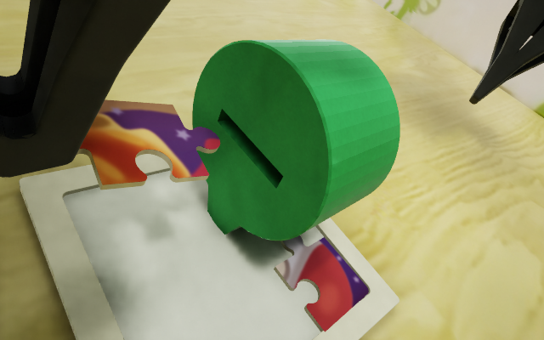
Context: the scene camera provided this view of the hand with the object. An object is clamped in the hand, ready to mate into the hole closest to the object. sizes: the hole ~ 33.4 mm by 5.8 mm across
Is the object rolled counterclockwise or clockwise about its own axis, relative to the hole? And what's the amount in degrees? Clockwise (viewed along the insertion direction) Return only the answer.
clockwise, 5°
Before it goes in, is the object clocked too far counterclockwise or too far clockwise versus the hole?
clockwise
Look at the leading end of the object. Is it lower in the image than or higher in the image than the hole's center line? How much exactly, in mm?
higher, 5 mm
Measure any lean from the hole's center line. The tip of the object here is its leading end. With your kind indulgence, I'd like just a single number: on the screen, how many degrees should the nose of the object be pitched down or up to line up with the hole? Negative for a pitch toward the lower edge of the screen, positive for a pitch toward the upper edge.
+11°
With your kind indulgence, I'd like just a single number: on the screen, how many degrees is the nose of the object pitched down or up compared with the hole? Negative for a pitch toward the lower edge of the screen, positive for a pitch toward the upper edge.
-11°
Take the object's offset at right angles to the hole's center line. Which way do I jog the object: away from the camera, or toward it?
toward
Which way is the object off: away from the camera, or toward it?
away
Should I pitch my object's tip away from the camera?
No.
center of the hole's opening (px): (248, 147)
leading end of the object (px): (217, 139)
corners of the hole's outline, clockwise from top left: (221, 108), (283, 176), (276, 188), (217, 121)
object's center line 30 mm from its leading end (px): (124, 140)
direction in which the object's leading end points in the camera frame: [0.72, -0.06, 0.69]
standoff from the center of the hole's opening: 7 mm
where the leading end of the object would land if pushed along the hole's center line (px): (233, 136)
